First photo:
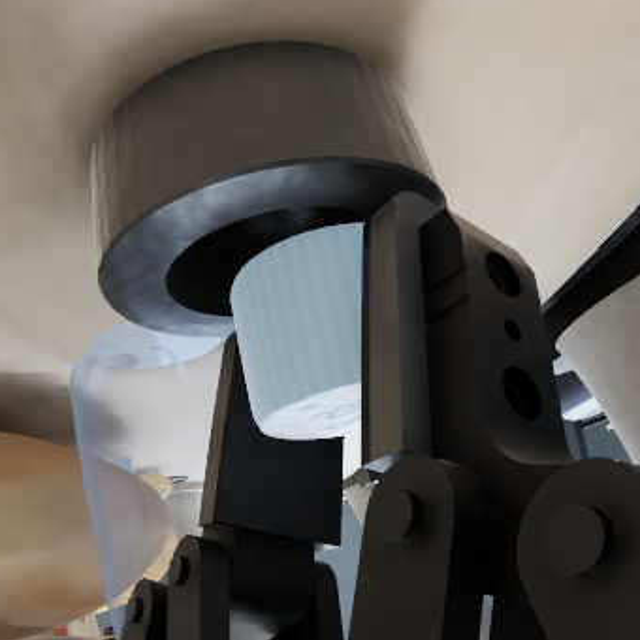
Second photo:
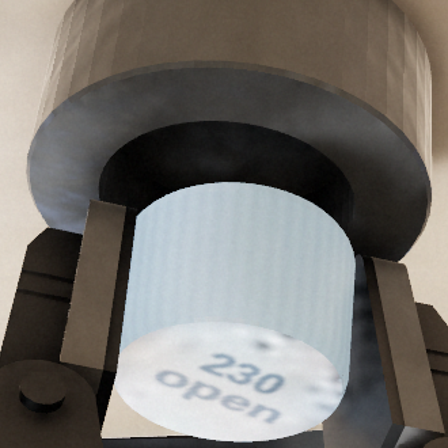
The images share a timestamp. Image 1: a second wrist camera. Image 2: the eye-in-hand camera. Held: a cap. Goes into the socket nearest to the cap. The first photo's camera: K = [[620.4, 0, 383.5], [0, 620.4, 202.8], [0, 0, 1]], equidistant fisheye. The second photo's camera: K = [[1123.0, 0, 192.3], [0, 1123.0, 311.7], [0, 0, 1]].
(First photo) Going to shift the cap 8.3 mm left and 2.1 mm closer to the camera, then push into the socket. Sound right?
Not yet. Swing the cap's rear end 3.2° right and 2.6° farther from the camera, pivoting on its leading end. Then make that move, and slide it straight in.
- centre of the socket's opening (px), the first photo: [279, 269]
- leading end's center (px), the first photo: [334, 278]
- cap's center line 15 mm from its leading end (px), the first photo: [355, 365]
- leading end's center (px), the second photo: [238, 256]
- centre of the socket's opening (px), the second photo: [225, 205]
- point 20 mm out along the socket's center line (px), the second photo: [212, 327]
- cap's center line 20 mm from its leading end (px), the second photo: [228, 372]
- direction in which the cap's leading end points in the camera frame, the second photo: [0.09, -0.82, 0.56]
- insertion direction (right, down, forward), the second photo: [0.10, -0.86, 0.50]
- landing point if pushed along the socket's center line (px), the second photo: [239, 239]
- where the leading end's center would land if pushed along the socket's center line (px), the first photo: [330, 261]
